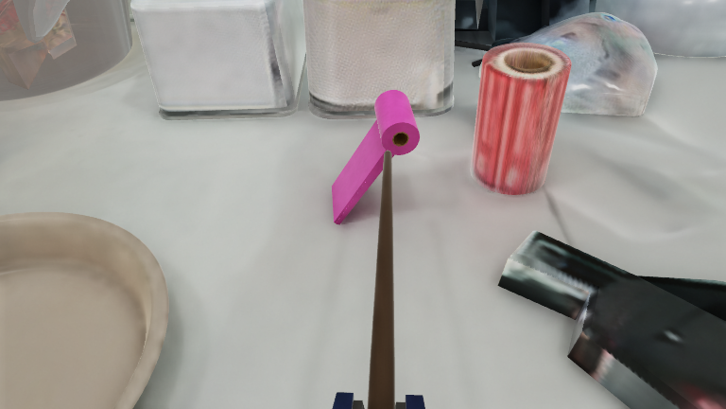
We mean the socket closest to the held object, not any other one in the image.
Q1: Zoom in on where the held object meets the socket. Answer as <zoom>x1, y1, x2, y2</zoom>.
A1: <zoom>340, 90, 440, 190</zoom>
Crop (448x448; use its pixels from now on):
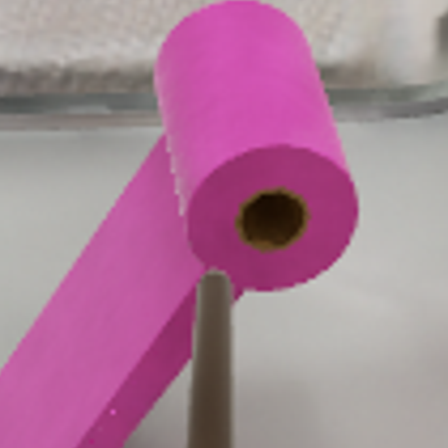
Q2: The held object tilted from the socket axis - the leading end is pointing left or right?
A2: right
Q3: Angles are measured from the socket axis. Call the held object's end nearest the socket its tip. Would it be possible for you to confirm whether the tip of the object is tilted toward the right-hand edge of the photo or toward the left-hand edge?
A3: It is tilted toward the right-hand edge.
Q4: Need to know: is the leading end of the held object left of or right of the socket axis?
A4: left
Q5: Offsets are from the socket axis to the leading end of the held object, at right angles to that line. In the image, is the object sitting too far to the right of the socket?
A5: No
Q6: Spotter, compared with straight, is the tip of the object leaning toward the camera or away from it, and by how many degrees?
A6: Away from the camera, 11°
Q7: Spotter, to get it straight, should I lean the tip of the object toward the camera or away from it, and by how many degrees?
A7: Toward the camera, 11°
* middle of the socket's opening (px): (272, 220)
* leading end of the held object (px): (214, 281)
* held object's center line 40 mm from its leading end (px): (210, 433)
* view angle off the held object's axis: 23 degrees
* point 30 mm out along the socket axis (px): (309, 360)
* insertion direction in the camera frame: [-0.08, -0.63, 0.78]
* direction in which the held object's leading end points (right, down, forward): [0.05, -0.49, 0.87]
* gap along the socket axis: 10.4 mm
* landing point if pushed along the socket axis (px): (204, 235)
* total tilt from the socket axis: 13 degrees
